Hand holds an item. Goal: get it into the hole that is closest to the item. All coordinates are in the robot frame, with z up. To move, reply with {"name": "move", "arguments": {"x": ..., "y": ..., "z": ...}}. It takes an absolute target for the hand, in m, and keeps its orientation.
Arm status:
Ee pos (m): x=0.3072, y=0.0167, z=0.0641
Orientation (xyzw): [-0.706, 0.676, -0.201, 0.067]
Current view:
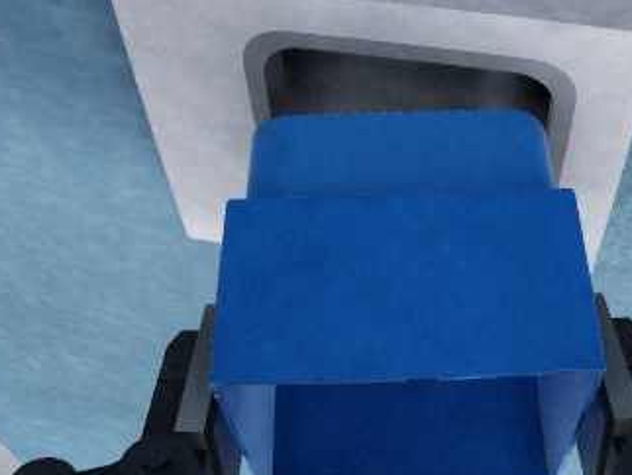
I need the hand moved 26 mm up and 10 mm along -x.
{"name": "move", "arguments": {"x": 0.2972, "y": 0.0167, "z": 0.0901}}
